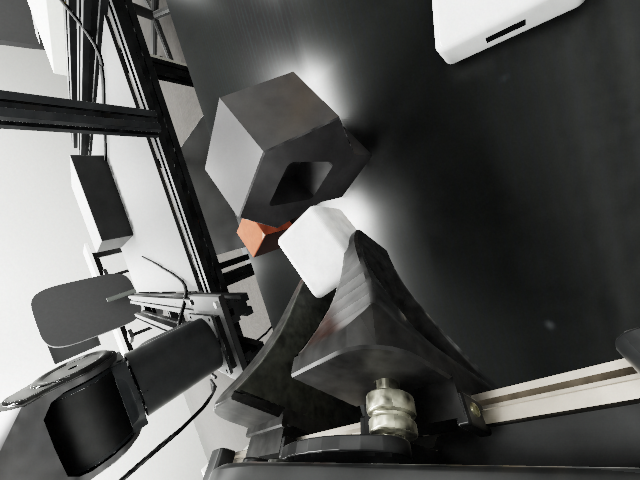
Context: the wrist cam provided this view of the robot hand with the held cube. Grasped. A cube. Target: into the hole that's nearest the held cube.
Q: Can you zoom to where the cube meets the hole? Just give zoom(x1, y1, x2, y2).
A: zoom(210, 130, 390, 310)
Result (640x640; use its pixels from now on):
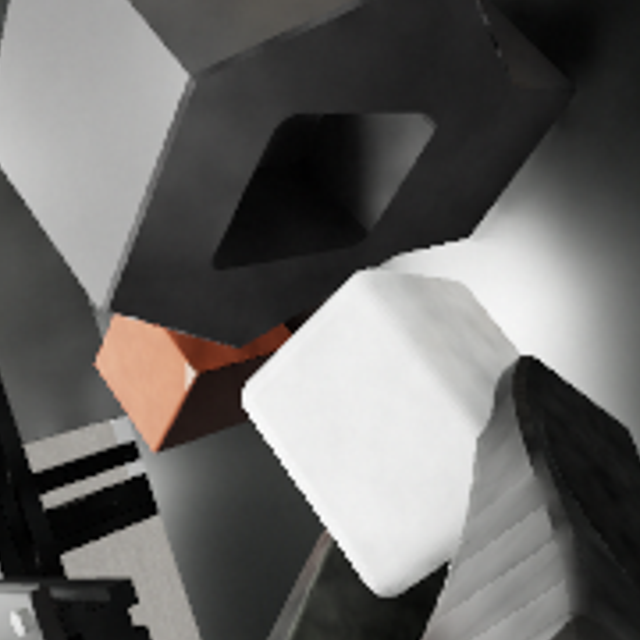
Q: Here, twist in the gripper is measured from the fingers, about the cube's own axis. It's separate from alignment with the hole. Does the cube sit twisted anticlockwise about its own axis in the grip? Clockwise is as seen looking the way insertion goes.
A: No
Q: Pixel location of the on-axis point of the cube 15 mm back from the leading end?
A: (412, 408)
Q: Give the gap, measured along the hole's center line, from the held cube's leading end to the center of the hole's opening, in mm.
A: 20.0
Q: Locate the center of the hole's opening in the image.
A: (328, 190)
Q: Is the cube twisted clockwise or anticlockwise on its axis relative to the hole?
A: Clockwise
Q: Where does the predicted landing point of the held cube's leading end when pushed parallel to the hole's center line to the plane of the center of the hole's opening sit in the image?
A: (276, 232)
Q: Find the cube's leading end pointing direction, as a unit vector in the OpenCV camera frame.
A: [-0.58, -0.78, 0.22]
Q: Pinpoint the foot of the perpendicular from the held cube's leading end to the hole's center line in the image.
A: (407, 284)
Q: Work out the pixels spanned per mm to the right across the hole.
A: 6.5
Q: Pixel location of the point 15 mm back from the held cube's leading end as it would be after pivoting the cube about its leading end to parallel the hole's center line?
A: (414, 406)
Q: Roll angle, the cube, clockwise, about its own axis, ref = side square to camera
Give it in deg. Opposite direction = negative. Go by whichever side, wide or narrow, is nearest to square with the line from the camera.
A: -23
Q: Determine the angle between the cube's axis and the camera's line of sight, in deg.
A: 72
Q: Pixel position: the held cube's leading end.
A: (352, 328)
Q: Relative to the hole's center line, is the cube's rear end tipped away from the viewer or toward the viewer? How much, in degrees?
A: 3° away
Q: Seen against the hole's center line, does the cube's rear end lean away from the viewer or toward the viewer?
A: Away
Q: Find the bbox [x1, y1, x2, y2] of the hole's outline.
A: [205, 112, 446, 273]
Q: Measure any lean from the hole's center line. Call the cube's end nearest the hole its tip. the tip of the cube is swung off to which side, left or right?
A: right
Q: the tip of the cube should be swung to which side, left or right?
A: left
